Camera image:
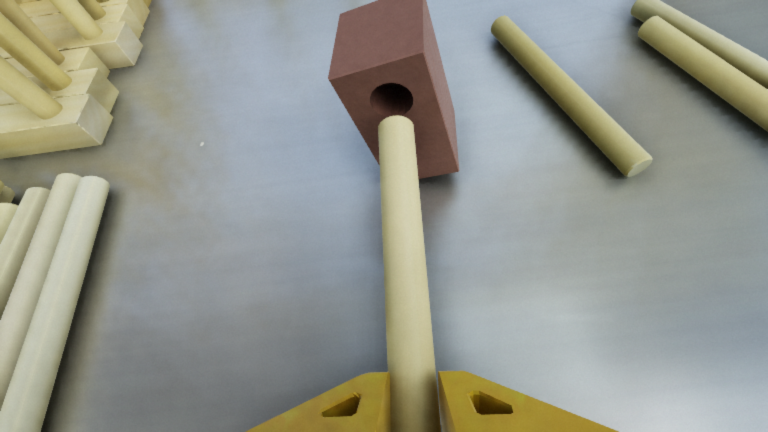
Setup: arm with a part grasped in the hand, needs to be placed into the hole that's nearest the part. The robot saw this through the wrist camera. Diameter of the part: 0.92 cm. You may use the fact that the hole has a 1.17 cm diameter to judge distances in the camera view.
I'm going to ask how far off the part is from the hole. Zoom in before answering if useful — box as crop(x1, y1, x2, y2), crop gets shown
crop(260, 10, 490, 240)
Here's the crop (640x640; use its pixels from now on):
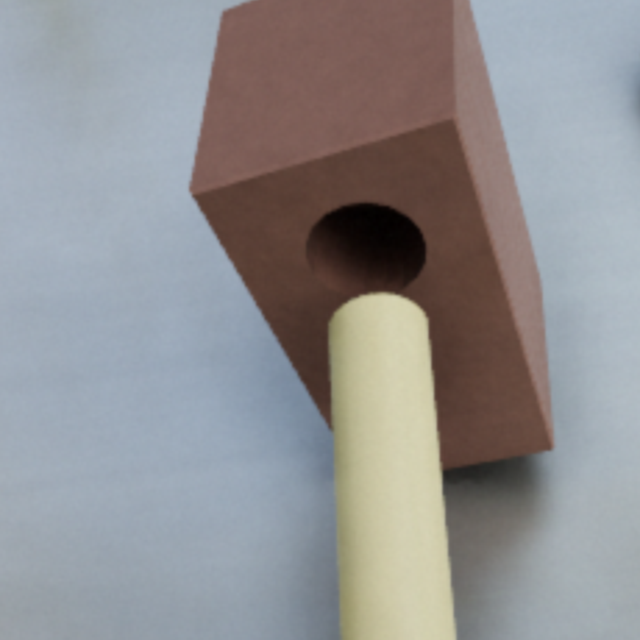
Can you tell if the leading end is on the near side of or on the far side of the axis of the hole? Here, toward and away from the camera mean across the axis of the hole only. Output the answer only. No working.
Far side
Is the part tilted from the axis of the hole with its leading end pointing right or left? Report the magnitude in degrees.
Left, 5°
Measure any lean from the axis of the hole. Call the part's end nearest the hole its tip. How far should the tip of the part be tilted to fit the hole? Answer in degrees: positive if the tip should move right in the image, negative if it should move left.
+5°
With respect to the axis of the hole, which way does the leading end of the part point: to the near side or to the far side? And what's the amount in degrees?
Near side, 6°
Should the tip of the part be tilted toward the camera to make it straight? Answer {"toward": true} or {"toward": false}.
{"toward": false}
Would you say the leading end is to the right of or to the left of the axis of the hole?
Right
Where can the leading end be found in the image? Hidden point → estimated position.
(377, 322)
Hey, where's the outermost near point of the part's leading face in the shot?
(379, 289)
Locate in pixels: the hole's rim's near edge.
(367, 202)
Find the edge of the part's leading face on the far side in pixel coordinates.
(375, 352)
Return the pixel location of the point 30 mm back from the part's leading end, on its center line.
(396, 624)
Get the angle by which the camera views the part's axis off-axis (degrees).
52°
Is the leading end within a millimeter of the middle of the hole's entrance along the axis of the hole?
No
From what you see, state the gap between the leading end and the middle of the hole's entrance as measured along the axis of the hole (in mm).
8.4 mm
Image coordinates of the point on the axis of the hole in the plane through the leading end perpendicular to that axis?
(363, 316)
